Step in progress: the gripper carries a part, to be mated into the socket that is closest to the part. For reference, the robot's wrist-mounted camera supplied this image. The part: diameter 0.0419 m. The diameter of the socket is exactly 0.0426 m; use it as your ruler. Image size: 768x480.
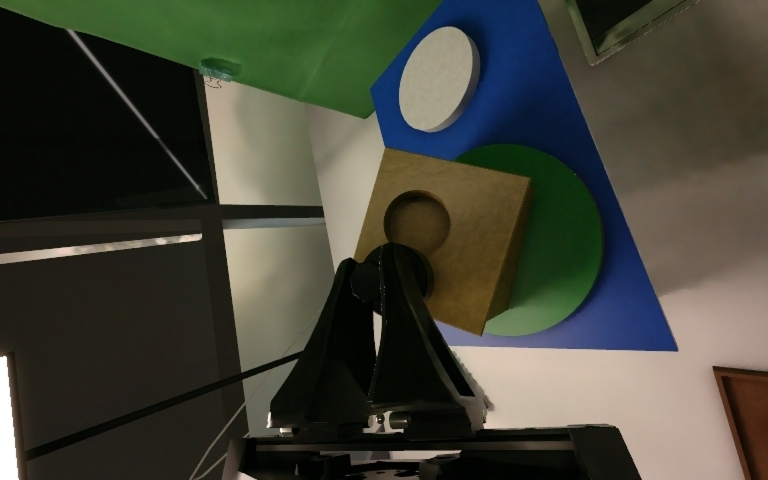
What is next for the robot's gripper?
Tilt the part's back end 11° right and 5° down in the image, pivoting on its leading end. Shift the part 8.3 mm right and 35.1 mm up in the image. Then push it straight in.
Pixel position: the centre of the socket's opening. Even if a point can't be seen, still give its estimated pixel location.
[415, 223]
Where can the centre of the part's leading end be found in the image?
[401, 279]
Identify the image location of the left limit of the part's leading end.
[371, 278]
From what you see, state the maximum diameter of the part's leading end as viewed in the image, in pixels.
69 px
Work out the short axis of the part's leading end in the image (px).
64 px
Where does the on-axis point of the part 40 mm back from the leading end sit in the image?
[369, 281]
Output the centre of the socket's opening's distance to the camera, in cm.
16.9 cm
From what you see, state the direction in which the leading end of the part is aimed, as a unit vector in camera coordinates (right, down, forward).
[0.43, 0.11, 0.90]
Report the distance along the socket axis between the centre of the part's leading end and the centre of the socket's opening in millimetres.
Unclear from nearly end-on: roughly 0 to 10 mm. A look from the side would help.
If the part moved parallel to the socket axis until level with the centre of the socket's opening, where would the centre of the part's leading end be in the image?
[403, 278]
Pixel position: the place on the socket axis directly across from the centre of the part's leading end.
[414, 222]
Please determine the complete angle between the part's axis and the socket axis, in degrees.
12°
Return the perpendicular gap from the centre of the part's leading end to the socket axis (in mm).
36.1 mm
